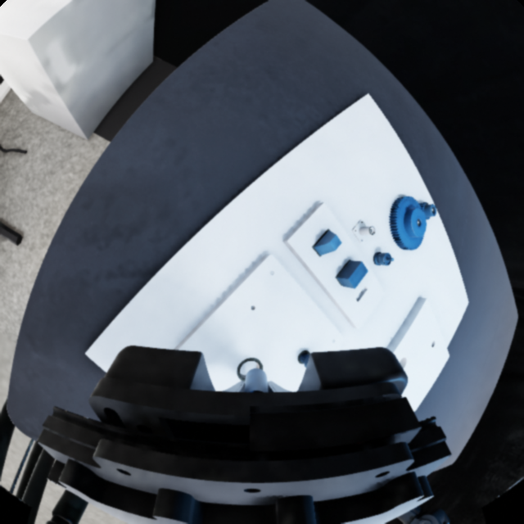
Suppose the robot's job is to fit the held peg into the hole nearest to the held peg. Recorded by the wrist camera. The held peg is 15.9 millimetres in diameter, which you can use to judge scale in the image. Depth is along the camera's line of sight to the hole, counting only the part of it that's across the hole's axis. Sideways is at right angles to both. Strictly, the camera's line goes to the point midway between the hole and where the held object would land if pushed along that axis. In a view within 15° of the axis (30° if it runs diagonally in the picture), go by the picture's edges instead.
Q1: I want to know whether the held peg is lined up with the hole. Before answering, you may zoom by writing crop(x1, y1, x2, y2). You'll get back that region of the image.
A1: crop(190, 310, 290, 410)
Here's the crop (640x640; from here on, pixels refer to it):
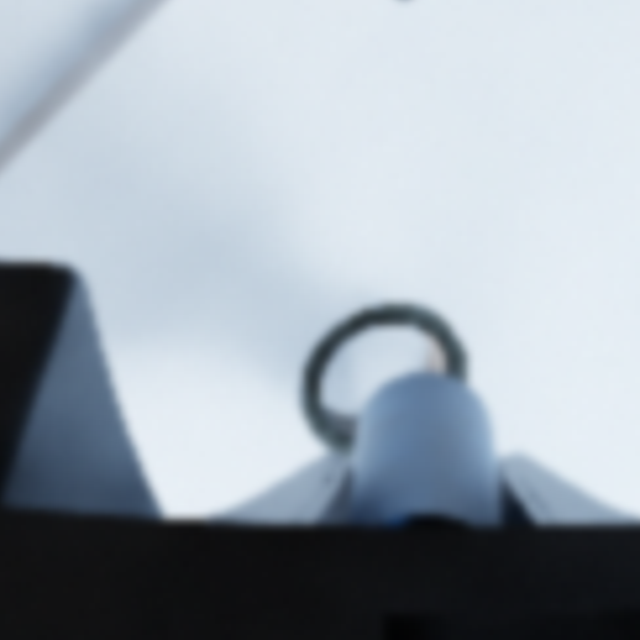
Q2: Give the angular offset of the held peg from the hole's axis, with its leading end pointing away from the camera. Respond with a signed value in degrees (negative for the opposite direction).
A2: 21
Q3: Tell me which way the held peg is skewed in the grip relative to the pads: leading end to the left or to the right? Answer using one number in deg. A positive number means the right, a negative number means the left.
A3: 0
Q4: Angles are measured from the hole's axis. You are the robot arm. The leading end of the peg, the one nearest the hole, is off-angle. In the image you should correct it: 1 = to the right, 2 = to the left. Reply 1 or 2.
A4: 2
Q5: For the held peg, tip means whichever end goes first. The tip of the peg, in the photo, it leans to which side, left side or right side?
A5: right
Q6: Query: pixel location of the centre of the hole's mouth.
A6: [385, 385]
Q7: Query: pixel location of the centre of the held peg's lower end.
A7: [425, 433]
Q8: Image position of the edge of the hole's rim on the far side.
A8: [418, 429]
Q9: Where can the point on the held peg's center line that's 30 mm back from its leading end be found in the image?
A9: [425, 521]
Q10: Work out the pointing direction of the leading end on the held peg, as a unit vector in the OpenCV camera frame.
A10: [-0.02, 0.15, 0.99]
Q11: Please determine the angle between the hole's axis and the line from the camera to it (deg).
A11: 33 degrees
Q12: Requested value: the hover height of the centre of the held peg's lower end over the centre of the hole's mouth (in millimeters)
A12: 14 mm
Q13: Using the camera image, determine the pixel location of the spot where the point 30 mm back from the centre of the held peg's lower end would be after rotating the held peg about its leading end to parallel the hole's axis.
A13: [525, 563]
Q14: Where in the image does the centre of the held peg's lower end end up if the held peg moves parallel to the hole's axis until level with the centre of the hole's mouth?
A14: [386, 382]
